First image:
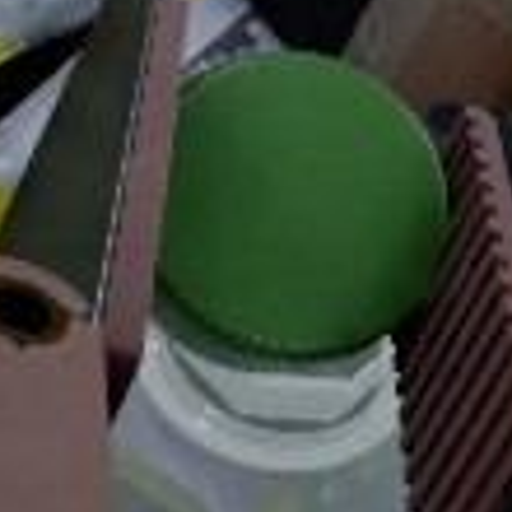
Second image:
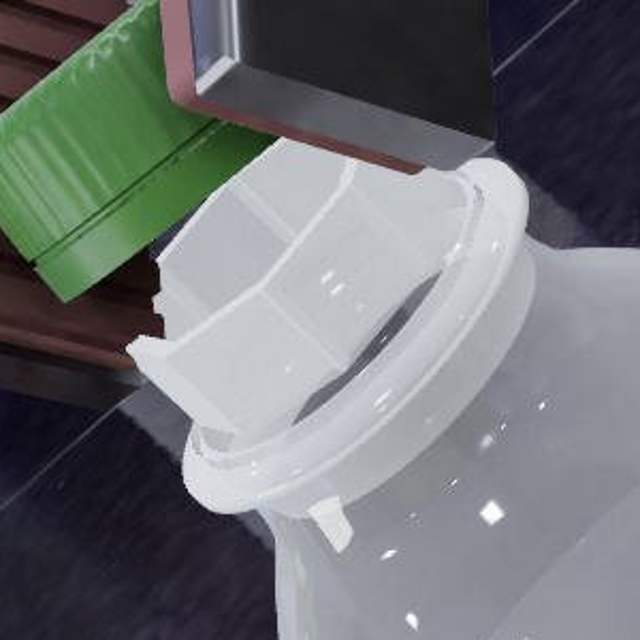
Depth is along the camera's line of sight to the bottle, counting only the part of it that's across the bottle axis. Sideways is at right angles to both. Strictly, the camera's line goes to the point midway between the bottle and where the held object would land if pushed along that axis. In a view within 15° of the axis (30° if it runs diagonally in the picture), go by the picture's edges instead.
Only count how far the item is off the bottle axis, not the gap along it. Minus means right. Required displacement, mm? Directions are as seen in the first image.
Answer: -6.3 mm

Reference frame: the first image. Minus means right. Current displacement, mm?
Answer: 6.3 mm

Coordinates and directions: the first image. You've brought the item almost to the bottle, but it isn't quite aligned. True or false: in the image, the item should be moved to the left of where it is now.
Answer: False

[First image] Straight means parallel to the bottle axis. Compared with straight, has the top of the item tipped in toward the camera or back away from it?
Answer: It has tipped 13.1 degrees in toward the camera.

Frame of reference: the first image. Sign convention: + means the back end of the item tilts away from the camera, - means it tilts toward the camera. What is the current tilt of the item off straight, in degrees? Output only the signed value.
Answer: -13.1

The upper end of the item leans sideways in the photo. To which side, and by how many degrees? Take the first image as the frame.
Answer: Right, 8.4°
